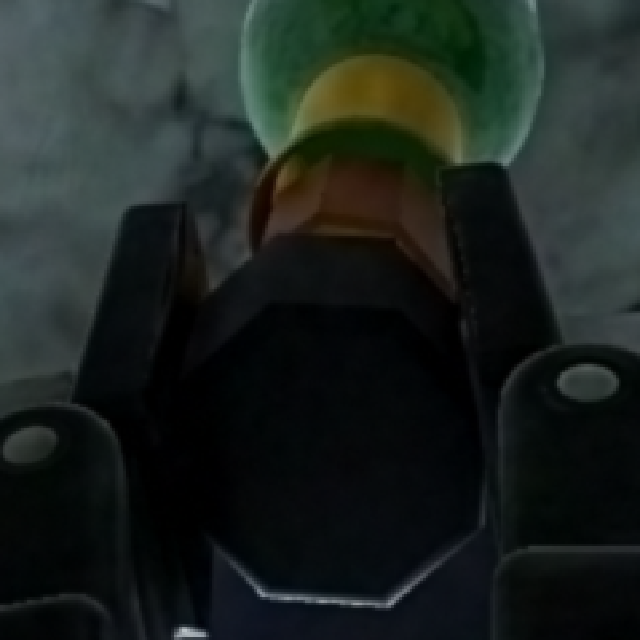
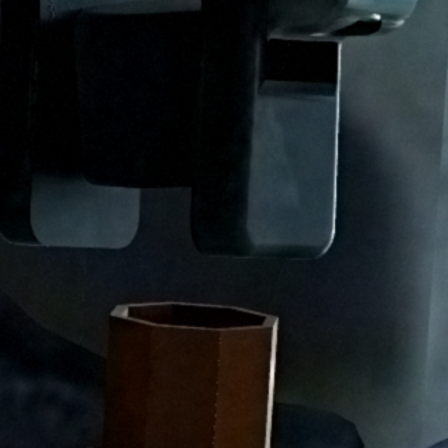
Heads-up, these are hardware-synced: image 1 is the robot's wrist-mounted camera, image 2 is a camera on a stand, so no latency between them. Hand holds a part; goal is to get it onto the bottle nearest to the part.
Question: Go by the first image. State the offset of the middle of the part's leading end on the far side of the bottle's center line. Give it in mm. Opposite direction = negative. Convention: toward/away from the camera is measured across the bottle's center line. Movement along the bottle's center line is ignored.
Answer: -3
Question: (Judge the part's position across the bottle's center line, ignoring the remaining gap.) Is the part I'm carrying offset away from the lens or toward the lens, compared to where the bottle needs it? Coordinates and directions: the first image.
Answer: It's offset toward the lens.
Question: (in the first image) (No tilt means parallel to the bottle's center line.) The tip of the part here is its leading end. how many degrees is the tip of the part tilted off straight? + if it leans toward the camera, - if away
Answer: -6°
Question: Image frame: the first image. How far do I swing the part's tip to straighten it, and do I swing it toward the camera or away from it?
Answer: 6°, toward the camera
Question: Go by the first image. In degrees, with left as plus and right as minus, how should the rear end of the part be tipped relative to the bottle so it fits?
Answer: +4°
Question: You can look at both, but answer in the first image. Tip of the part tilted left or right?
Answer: Left
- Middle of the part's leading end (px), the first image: (330, 357)
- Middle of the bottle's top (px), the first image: (349, 306)
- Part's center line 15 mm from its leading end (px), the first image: (330, 427)
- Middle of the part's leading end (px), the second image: (187, 177)
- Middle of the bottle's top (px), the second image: (194, 315)
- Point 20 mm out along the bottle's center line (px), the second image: (203, 158)
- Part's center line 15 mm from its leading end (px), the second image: (180, 57)
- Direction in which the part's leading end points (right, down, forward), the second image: [0.05, 0.99, 0.16]
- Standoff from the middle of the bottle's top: 18 mm
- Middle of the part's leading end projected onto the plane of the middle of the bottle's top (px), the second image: (178, 318)
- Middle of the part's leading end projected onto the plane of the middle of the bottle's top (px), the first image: (345, 277)
